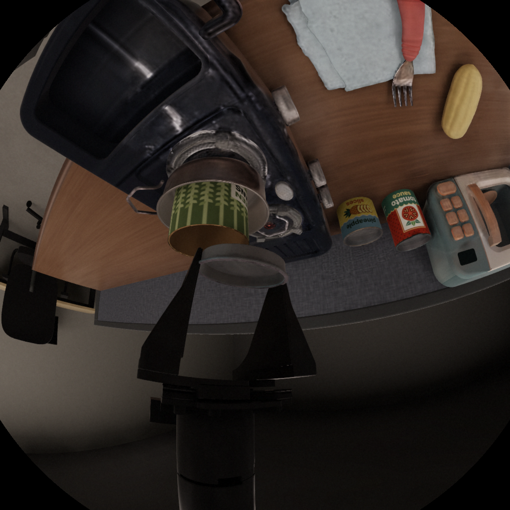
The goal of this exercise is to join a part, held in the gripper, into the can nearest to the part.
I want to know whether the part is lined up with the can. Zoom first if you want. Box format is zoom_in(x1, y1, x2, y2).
zoom_in(100, 150, 390, 440)
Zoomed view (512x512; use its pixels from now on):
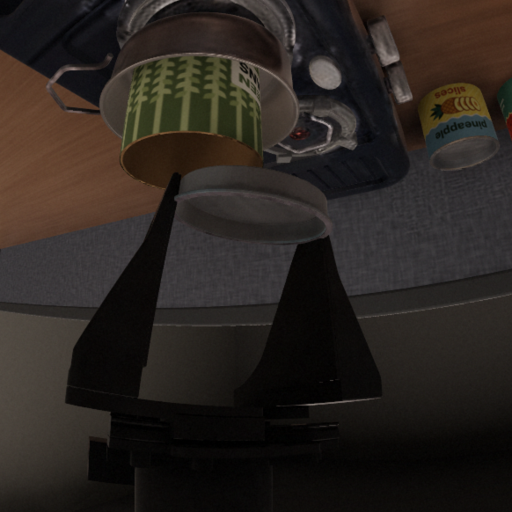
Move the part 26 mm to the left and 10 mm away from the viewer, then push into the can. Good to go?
Not yet. Tilt the part's back end 8.7° to the right, pivoting on its leading end. Then make that move, and guide it straight in.
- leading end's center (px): [252, 197]
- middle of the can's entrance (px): [191, 167]
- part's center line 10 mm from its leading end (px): [249, 221]
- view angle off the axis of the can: 65.5°
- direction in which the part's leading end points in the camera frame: [0.11, -0.92, 0.38]
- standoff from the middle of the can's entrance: 17 mm
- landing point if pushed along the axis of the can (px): [251, 157]
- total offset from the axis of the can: 28 mm
